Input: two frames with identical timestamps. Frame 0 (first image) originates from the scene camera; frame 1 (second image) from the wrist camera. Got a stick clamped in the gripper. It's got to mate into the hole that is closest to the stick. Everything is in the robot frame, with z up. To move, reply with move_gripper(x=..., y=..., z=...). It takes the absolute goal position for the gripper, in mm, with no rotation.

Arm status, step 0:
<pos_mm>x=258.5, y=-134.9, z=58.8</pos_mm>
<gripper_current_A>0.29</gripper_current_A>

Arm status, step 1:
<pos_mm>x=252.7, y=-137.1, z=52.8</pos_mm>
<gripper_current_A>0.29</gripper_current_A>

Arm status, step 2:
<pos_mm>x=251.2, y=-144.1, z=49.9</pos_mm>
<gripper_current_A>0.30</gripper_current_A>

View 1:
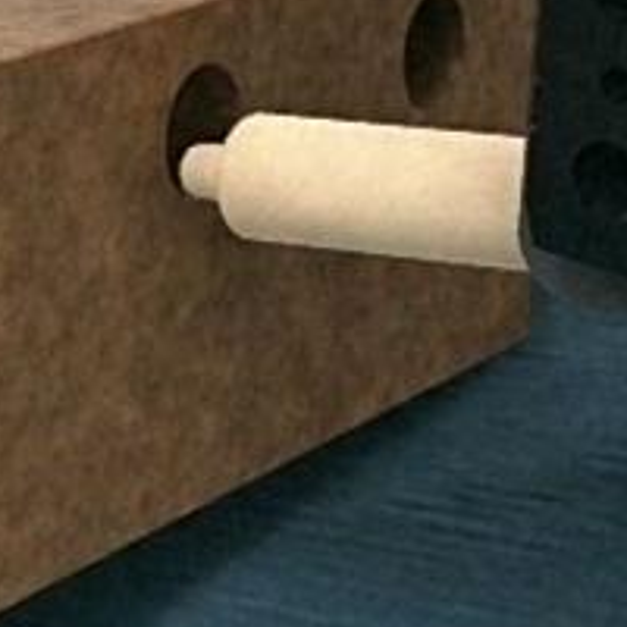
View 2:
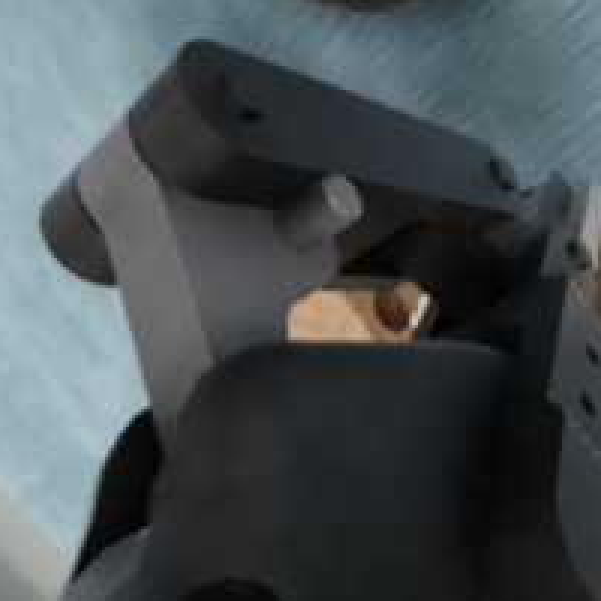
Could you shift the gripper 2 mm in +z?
move_gripper(x=251.2, y=-144.1, z=51.9)
